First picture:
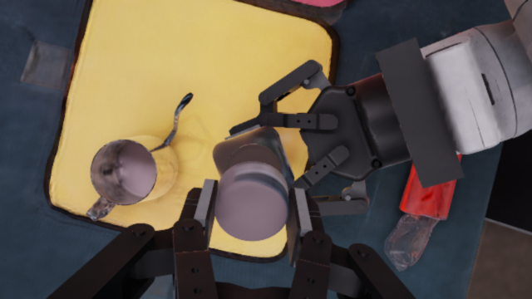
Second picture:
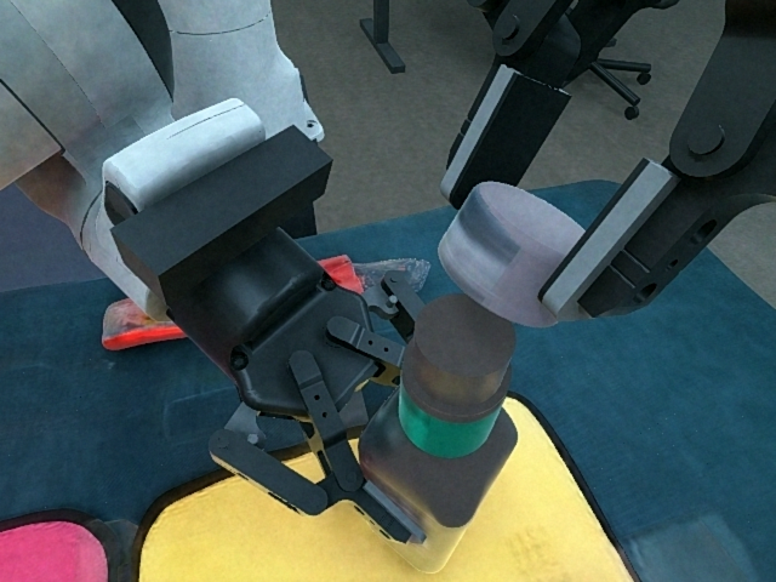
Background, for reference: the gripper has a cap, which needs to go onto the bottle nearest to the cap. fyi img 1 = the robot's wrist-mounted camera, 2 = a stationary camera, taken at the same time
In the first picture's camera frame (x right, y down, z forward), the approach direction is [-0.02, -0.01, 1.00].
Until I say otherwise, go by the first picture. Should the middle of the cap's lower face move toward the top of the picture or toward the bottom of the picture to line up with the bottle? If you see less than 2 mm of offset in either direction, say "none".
up
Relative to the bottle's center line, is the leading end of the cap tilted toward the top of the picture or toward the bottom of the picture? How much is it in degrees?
up, 26°
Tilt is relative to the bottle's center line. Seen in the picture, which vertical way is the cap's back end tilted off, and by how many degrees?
Down, 26°
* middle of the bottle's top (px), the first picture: x=253, y=174
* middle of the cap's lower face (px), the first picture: x=252, y=191
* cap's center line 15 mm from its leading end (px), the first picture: x=252, y=207
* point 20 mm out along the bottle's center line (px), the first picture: x=253, y=176
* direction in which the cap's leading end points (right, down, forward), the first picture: [0.00, -0.45, 0.89]
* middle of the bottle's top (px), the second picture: x=464, y=331
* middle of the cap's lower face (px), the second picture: x=499, y=278
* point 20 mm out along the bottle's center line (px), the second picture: x=475, y=290
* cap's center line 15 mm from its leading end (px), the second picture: x=529, y=236
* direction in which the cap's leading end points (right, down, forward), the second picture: [-0.40, 0.74, 0.54]
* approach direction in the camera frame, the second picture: [-0.02, 0.64, 0.77]
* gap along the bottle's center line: 20.6 mm
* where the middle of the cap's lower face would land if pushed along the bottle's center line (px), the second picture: x=485, y=321
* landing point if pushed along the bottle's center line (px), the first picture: x=253, y=187
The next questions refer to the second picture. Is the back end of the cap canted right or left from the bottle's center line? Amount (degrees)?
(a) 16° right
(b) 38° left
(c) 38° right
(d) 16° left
a
